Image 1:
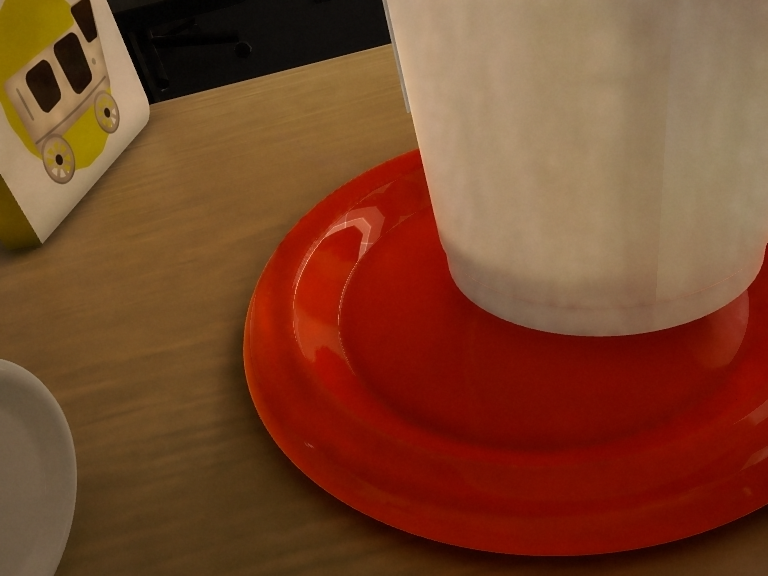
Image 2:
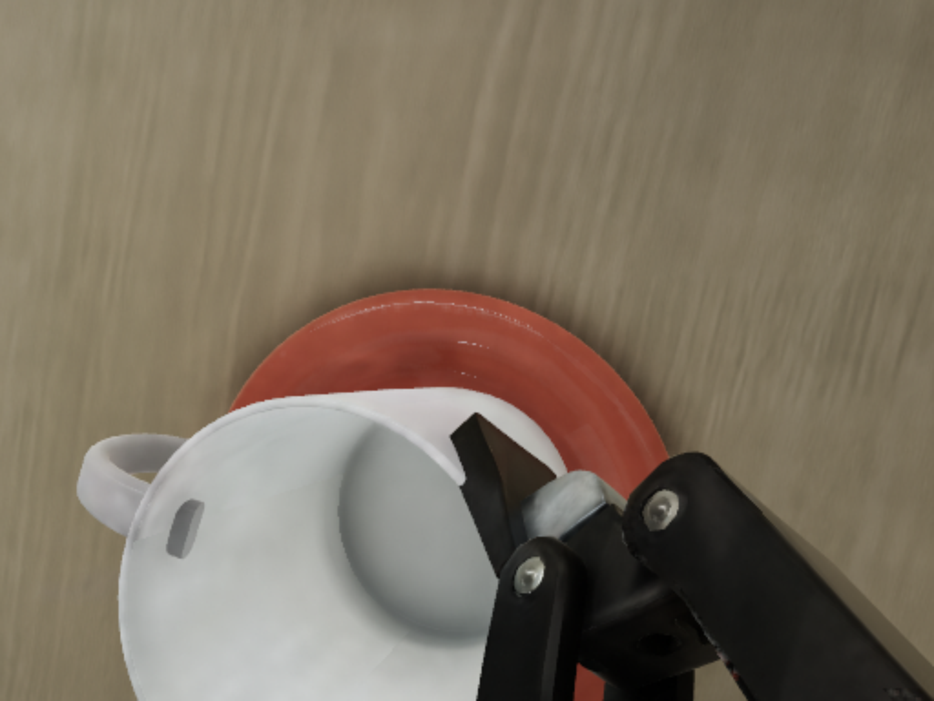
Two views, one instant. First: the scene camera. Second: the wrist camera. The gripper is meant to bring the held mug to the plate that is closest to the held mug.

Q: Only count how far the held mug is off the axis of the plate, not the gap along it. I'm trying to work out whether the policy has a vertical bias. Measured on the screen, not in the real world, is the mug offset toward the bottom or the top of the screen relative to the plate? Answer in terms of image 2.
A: Top
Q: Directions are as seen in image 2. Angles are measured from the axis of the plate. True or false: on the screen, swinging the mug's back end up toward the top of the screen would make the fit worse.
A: True
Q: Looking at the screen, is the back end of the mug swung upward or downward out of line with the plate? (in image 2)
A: upward
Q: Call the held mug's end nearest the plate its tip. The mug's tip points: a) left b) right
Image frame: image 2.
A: b
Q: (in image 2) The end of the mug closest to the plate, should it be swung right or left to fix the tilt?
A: It should be swung left.
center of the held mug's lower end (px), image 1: (596, 243)
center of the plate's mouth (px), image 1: (530, 259)
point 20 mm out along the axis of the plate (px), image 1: (524, 184)
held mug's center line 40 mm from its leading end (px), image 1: (594, 60)
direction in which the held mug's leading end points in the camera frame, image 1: [0.18, 0.81, 0.56]
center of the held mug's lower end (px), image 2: (455, 511)
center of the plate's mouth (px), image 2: (424, 543)
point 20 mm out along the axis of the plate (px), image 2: (404, 567)
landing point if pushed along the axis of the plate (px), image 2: (459, 506)
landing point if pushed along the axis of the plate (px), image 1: (596, 263)
